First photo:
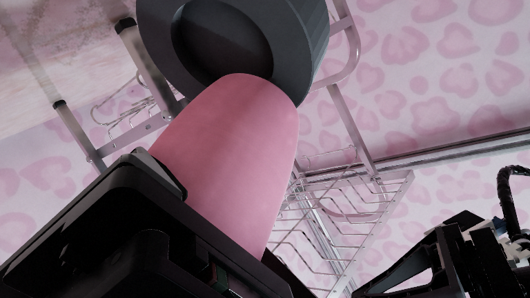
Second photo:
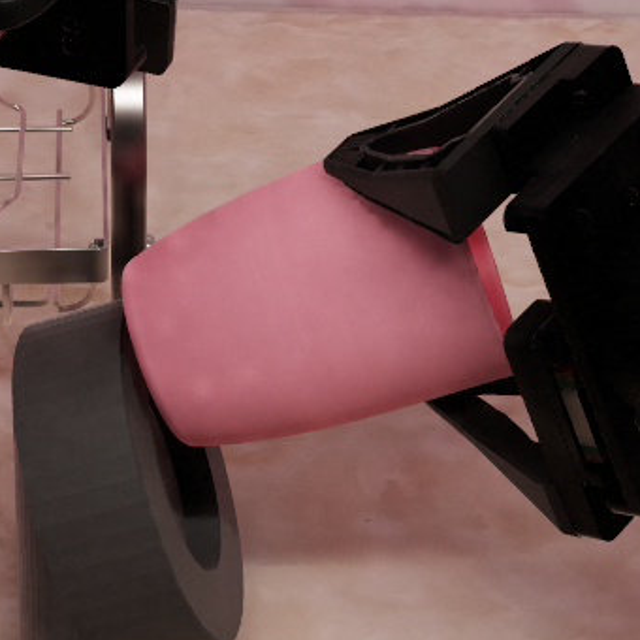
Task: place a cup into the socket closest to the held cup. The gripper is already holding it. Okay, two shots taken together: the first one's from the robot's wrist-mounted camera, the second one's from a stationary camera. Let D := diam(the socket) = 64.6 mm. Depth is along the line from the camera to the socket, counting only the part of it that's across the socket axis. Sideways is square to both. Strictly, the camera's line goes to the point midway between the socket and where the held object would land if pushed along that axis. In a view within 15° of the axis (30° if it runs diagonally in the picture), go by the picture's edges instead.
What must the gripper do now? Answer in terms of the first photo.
Swing the cup's back end 4.4° toward the viewer, pivoting on its leading end. Move the cup 35.1 mm to the left and 17.2 mm toward the viewer. Then guide it straight in.

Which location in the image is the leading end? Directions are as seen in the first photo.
(256,107)

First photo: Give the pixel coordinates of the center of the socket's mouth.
(221,53)

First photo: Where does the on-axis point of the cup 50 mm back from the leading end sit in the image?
(221,170)

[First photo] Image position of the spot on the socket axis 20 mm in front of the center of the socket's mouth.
(205,74)

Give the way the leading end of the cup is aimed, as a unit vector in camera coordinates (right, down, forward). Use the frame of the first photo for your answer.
[0.38, -0.76, 0.53]

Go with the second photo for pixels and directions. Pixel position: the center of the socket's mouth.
(185,469)

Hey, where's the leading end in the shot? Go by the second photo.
(153,356)

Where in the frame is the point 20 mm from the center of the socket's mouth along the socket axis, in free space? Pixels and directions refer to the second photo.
(248,452)

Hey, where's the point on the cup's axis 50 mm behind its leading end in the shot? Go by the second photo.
(311,302)

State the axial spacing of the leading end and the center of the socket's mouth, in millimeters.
3.6 mm

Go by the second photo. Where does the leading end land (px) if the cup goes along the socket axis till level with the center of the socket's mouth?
(142,359)

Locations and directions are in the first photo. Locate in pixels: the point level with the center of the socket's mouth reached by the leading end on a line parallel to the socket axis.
(258,103)
